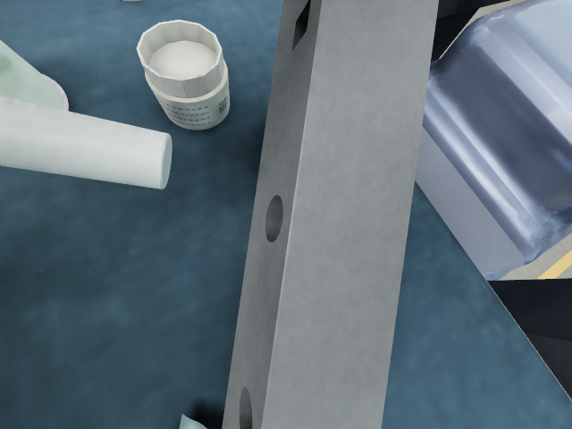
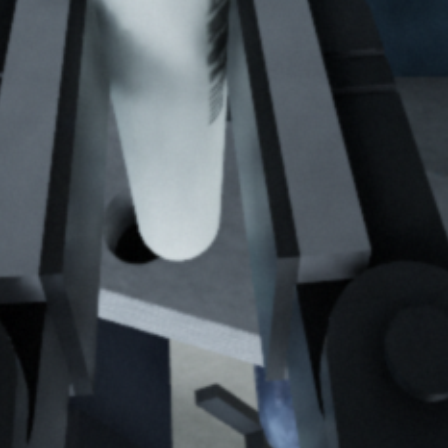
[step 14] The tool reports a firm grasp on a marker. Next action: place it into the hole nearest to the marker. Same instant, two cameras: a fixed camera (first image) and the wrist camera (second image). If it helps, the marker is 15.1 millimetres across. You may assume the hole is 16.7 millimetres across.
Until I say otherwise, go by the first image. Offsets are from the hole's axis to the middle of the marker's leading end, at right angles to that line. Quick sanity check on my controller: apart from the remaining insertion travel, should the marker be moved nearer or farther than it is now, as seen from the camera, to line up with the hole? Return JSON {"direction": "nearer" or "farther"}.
{"direction": "farther"}
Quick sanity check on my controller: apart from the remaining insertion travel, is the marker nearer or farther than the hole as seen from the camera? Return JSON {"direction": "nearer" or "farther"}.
{"direction": "nearer"}
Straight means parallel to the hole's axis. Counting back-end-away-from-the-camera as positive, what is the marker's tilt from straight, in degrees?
3 degrees
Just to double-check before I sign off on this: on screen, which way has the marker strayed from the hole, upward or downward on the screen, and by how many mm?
Upward, 11.7 mm
